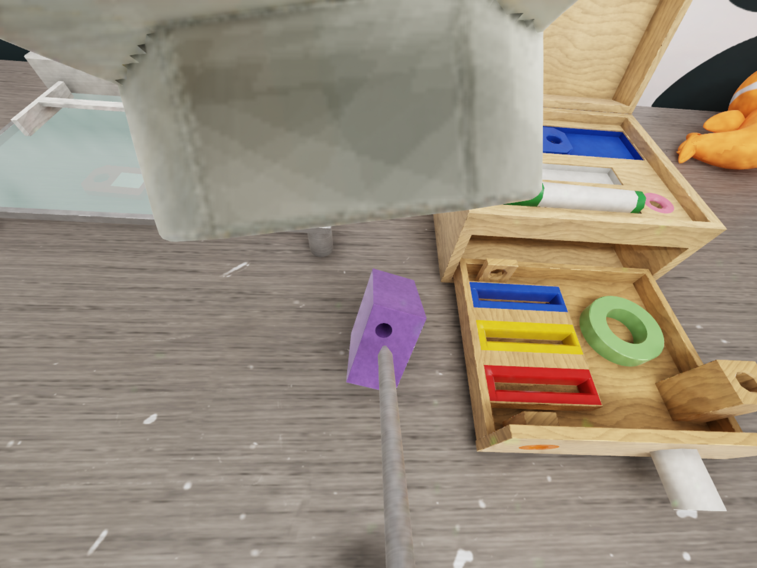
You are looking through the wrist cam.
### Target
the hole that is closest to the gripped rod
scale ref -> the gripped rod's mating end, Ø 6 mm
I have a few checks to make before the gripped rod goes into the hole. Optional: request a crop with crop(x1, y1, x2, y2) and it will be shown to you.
crop(330, 290, 450, 410)
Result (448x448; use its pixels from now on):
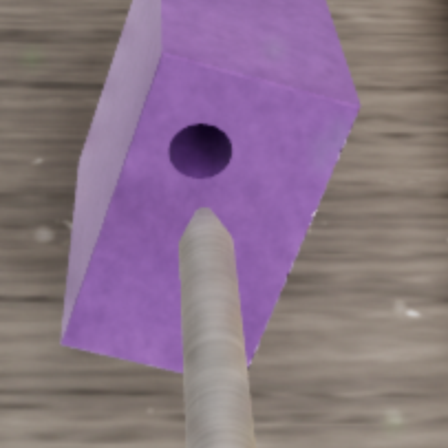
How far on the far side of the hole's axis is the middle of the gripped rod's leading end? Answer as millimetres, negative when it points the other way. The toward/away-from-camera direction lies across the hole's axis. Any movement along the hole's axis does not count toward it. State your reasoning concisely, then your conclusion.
Leading end at [203, 213], hole at [200, 151]
Gap along the axis ≈ 18.8 mm
Pushed straight in, it lands at [197, 129]
Its miss has a component of 22.7 px towards the camera
Scale that way ≈ 6.7 px/mm
Offset = 22.7 / 6.7 = 3.4 mm
=> -3.4
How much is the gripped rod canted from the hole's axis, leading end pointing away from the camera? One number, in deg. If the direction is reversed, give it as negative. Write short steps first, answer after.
If it were straight, the gripped rod would be seen about 35° from end-on
It's seen about 35° from end-on
Its rear end leans 35 - 35 = 0°
=> 0
